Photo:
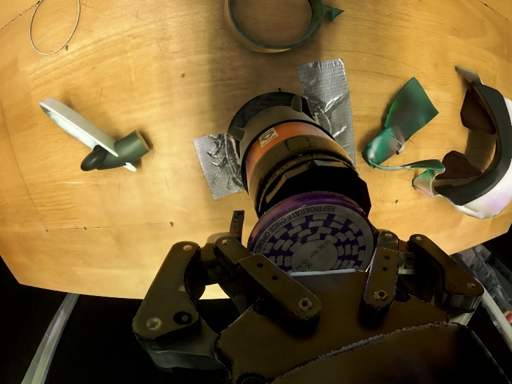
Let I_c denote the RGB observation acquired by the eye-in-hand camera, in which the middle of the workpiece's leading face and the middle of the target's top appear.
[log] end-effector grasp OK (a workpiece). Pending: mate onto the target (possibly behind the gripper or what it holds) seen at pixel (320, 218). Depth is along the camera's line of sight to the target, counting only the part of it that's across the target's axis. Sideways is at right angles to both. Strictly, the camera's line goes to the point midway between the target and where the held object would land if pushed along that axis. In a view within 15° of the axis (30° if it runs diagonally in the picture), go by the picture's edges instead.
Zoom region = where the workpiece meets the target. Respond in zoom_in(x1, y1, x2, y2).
zoom_in(170, 120, 390, 340)
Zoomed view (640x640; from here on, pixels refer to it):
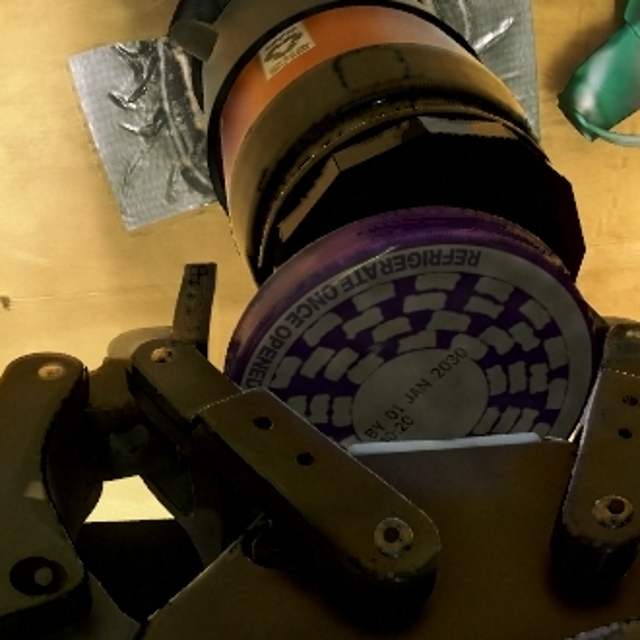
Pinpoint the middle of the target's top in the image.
(438, 285)
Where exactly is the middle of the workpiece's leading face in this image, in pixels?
(411, 378)
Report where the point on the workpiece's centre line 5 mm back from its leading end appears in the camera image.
(417, 395)
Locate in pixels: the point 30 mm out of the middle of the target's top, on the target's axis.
(495, 398)
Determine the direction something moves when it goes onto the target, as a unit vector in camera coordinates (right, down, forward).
[-0.07, -0.47, 0.88]
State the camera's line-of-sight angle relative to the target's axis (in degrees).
39
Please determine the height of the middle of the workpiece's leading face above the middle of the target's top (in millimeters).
9
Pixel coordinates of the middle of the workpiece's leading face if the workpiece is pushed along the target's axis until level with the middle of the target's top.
(399, 346)
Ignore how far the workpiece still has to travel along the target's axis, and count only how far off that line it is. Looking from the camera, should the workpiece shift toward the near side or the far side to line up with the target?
Near side
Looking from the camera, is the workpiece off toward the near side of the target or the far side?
Far side
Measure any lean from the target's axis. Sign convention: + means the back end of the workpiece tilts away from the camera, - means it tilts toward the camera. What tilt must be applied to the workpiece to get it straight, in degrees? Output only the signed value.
+6
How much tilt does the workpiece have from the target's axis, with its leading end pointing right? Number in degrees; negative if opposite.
0
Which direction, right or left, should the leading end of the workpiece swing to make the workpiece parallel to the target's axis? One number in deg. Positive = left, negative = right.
0
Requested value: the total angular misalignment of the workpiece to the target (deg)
6
